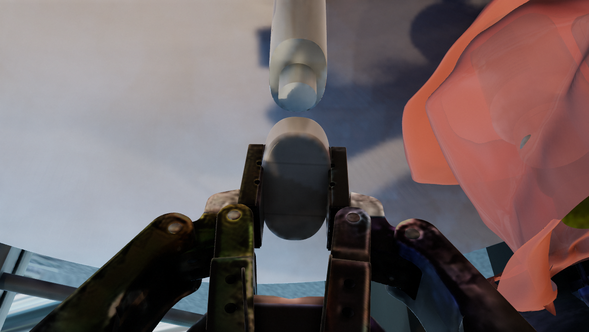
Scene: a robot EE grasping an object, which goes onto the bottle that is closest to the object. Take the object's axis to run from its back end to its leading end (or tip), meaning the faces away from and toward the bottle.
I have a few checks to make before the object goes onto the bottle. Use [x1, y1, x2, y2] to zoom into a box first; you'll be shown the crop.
[190, 10, 410, 230]
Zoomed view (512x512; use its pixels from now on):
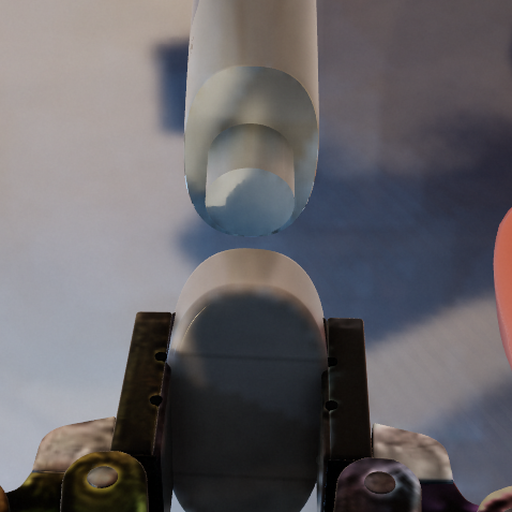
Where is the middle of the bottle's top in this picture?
(249, 203)
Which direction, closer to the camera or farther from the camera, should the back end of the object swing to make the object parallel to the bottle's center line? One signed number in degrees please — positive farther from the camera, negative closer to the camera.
+27.4
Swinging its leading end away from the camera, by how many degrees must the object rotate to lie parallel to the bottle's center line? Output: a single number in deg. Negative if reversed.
-27.4
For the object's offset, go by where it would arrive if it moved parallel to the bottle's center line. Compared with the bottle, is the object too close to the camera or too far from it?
Too far
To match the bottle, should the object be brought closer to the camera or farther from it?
Closer
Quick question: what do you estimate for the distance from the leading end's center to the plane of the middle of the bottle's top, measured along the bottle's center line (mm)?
40.9 mm
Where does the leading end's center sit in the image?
(246, 370)
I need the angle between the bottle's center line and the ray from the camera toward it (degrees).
41.3°
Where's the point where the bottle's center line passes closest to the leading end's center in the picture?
(244, 357)
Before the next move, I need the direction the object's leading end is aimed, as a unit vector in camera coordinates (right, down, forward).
[0.02, -0.38, 0.93]
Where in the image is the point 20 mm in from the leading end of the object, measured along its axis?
(244, 416)
